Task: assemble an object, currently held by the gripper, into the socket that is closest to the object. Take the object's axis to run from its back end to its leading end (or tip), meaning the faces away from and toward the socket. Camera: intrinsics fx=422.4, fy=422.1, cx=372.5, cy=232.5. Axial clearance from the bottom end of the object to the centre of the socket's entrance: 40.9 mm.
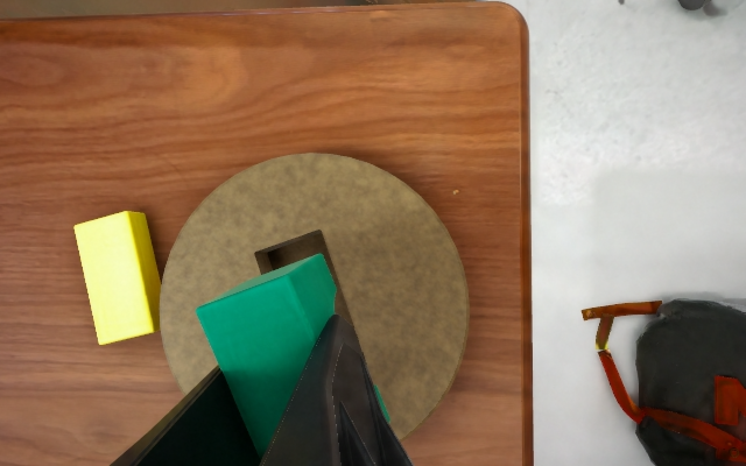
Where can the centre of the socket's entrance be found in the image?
(310, 308)

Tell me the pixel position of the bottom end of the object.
(318, 350)

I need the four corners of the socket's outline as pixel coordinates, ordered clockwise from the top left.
(253, 252), (321, 228), (367, 367), (298, 390)

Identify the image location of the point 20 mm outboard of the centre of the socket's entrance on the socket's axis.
(298, 316)

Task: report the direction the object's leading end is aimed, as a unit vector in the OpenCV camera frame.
[0.18, -0.15, 0.97]

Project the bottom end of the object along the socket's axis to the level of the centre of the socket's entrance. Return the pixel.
(337, 327)

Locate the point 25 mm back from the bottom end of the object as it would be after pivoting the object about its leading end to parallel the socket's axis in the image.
(299, 371)

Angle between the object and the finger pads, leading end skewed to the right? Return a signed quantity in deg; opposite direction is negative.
1.3

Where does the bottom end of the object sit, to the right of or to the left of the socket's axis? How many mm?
Right, 11.9 mm

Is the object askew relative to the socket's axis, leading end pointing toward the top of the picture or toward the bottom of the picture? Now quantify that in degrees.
Up, 10.9 degrees

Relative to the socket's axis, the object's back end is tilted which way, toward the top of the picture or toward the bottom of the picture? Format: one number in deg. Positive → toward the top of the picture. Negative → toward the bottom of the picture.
-10.9

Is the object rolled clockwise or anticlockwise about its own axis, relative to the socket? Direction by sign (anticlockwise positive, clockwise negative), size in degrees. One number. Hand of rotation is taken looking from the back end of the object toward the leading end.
1.4

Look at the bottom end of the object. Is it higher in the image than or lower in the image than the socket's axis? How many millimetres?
Lower, 7.8 mm

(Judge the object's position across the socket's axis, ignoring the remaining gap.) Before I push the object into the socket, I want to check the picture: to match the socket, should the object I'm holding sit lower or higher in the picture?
higher

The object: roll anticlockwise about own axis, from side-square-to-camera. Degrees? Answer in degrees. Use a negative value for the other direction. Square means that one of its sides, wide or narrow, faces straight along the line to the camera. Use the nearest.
-33.2
